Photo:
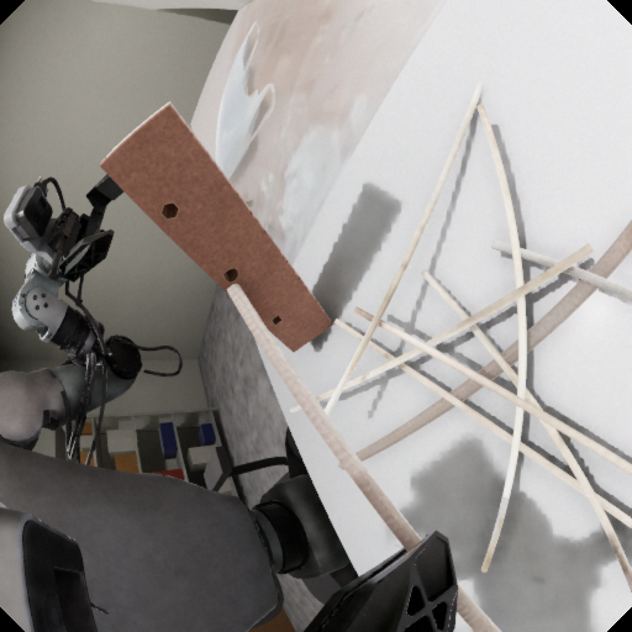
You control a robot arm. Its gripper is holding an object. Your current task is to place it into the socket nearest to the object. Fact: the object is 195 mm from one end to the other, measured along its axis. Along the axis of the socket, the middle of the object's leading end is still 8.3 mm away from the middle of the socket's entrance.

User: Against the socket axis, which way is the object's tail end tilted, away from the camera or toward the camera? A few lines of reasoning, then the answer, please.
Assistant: If it were straight, the object would be seen about 39° from end-on
It's seen about 44° from end-on
Its tail end leans 44 - 39 = 5° away from the camera, so its leading end points toward the camera
=> away
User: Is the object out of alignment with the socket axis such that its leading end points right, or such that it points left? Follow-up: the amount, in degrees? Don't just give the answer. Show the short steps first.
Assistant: Leading end at (234, 289)
50 mm back along its center line: (285, 370)
If it were straight, that would be at (268, 372)
The difference has a component of 16.7 px right
At about 2.73 px/mm, that's 16.7 / 2.73 = 6.1 mm
Its tail end leans asin(6.1 / 50) = 7° that way, so its leading end points left
=> 7° left
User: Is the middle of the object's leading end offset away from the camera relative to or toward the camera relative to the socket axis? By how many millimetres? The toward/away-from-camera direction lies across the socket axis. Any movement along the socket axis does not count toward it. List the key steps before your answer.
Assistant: Leading end at (234, 289), socket at (231, 275)
Gap along the axis ≈ 8.3 mm
Pushed straight in, it lands at (230, 279)
Its miss has a component of 3.5 px away from the camera
Scale that way ≈ 1.63 px/mm
Offset = 3.5 / 1.63 = 2.1 mm
=> 2.1 mm away
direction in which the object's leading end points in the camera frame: [-0.54, -0.65, 0.53]
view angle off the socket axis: 37°
